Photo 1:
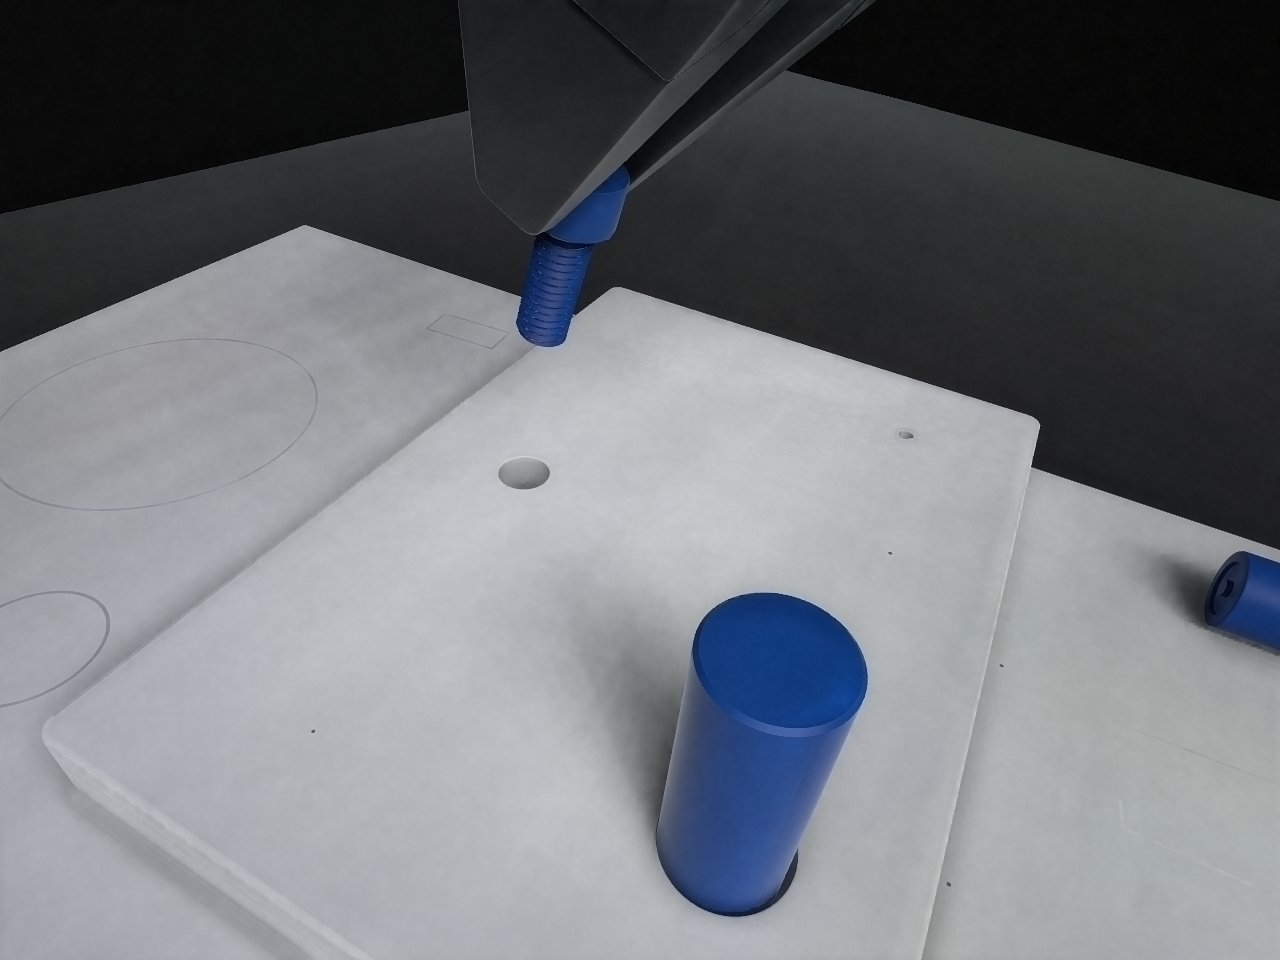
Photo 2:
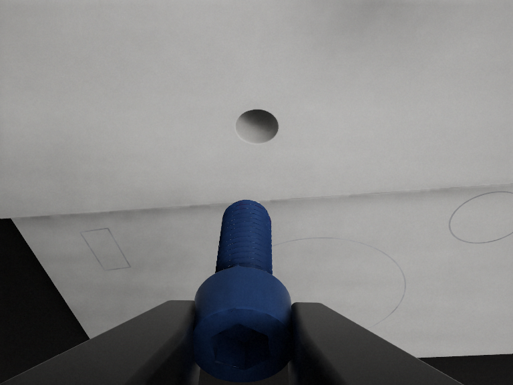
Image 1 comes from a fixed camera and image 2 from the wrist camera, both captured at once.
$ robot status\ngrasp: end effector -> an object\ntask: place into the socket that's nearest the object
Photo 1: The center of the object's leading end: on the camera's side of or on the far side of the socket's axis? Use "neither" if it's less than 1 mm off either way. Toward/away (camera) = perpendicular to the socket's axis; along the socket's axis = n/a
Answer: neither

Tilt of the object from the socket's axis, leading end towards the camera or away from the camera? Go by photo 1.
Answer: Away

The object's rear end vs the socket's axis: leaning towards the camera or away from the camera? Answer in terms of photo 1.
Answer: Towards

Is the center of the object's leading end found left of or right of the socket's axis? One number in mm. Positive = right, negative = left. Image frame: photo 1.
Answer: 3

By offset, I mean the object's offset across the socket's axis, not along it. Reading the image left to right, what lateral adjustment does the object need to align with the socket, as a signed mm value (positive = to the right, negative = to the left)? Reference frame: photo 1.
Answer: -3 mm

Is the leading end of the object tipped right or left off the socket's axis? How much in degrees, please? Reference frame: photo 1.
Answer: Left, 11°

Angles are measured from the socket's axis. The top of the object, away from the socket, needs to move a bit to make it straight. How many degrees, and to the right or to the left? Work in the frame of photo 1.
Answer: 11° to the left
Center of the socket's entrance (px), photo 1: [524, 472]
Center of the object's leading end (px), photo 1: [541, 330]
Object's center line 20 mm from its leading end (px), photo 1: [568, 219]
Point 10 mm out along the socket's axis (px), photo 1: [523, 427]
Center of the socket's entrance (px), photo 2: [256, 127]
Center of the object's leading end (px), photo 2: [246, 220]
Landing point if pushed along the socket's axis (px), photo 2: [249, 116]
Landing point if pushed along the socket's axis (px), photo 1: [541, 474]

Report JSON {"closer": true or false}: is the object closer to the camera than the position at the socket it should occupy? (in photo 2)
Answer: {"closer": true}

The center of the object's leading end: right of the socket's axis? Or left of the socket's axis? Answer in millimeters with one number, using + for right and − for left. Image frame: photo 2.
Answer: -2
